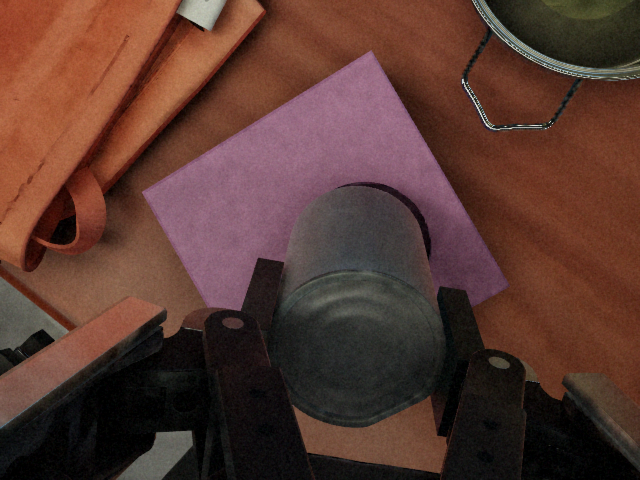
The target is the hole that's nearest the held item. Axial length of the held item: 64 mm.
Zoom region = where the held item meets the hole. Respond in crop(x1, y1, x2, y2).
crop(230, 170, 480, 420)
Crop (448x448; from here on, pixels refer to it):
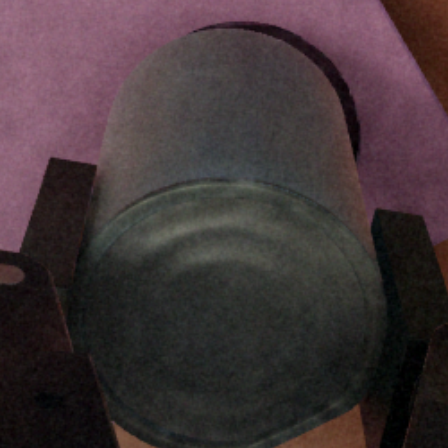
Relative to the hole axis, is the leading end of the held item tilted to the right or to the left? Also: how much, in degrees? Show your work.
Leading end at [226, 141]
50 mm back along its center line: [225, 278]
If it were straight, that would be at [199, 159]
The difference has a component of 23.8 px to the right
At about 7.09 px/mm, that's 23.8 / 7.09 = 3.4 mm
Its tail end leans asin(3.4 / 50) = 4° that way, so its leading end points to the left
So: Left, 4°
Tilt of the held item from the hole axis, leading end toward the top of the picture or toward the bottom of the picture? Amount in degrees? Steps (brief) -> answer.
Leading end at [226, 141]
50 mm back along its center line: [225, 278]
If it were straight, that would be at [199, 159]
The difference has a component of 121.5 px toward the bottom of the picture
At about 7.09 px/mm, that's 121.5 / 7.09 = 17.1 mm
Its tail end leans asin(17.1 / 50) = 20° that way, so its leading end points toward the top of the picture
So: Up, 20°
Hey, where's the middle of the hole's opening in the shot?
[240, 140]
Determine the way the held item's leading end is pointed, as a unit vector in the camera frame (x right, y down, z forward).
[0.05, -0.38, 0.92]
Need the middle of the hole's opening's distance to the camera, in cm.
23.7 cm
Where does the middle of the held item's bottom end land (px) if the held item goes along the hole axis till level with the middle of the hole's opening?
[229, 139]
